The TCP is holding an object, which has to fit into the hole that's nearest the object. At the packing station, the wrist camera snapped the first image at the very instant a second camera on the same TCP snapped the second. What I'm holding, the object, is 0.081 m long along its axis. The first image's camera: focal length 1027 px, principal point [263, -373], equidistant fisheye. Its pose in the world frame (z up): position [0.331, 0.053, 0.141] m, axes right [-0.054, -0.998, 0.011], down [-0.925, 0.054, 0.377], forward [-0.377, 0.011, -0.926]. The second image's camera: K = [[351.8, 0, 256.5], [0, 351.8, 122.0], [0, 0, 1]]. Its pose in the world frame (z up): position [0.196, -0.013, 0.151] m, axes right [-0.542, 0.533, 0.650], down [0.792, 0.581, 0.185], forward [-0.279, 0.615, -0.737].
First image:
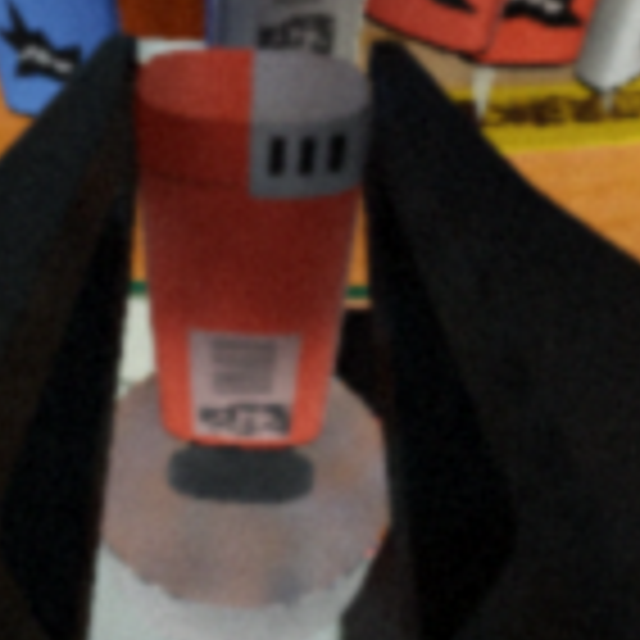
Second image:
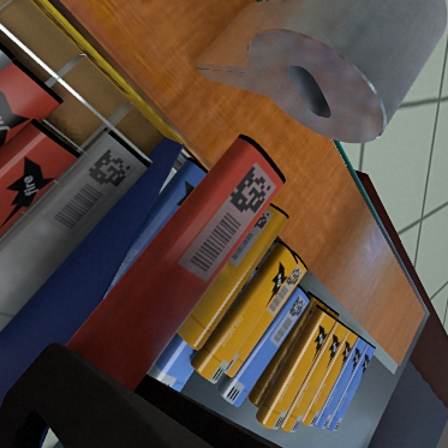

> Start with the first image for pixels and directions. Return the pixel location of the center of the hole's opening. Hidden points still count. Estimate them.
[240, 474]
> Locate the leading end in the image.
[242, 419]
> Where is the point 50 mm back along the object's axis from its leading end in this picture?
[247, 251]
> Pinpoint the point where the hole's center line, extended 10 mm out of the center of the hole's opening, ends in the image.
[241, 455]
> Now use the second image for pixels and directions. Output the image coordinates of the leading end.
[263, 158]
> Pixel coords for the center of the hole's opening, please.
[310, 93]
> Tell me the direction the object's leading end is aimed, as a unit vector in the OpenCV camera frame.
[0.60, -0.74, 0.31]
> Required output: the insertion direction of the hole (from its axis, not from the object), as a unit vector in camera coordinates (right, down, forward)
[0.59, -0.74, 0.33]
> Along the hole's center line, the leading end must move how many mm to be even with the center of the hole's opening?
28.8 mm
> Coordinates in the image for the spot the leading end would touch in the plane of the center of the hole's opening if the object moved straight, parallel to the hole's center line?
[312, 93]
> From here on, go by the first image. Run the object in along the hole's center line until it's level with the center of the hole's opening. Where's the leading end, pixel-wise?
[239, 478]
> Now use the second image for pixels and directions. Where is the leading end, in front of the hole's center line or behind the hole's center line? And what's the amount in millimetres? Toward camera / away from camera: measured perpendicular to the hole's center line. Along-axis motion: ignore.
in front, 0.6 mm
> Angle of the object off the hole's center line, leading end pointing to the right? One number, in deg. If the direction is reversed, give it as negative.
0.8
